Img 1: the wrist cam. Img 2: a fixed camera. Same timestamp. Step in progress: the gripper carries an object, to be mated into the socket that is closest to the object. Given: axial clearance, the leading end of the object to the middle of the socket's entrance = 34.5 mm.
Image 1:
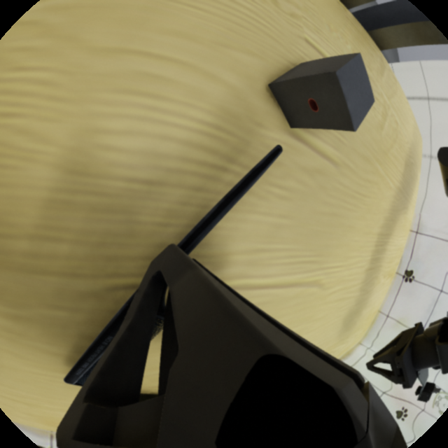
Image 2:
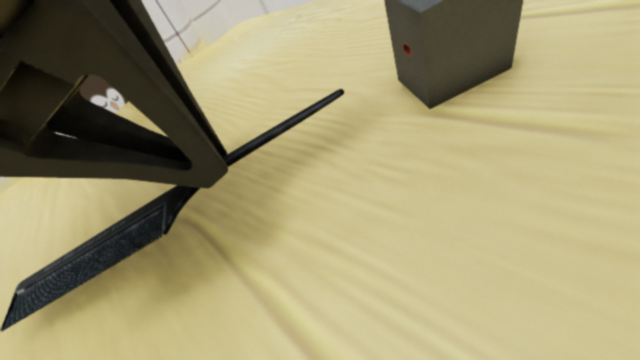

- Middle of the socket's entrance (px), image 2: (407, 49)
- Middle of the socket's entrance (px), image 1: (313, 105)
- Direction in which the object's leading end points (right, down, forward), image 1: [0.69, -0.72, 0.05]
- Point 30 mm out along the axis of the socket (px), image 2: (348, 80)

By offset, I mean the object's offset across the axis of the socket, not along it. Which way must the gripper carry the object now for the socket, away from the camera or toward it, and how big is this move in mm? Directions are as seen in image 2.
Away from the camera, 3 mm.

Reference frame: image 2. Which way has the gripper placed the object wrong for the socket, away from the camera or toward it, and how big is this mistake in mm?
Toward the camera, 3 mm.
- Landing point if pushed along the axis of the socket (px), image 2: (412, 54)
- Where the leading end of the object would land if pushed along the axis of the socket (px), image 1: (315, 112)
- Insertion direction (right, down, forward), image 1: [0.67, -0.73, 0.11]
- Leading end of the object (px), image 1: (281, 146)
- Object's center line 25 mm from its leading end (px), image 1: (245, 182)
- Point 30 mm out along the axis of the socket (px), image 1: (283, 134)
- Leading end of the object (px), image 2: (343, 90)

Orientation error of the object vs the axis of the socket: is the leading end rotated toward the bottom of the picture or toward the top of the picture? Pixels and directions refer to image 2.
Up
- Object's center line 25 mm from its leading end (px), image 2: (297, 118)

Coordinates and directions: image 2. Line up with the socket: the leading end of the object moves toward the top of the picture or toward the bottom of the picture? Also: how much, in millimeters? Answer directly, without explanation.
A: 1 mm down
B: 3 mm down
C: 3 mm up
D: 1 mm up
C

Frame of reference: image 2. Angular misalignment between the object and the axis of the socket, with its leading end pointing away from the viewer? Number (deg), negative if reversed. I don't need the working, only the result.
-0.7

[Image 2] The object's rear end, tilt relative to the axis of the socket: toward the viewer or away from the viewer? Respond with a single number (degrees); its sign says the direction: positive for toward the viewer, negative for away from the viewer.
-0.7
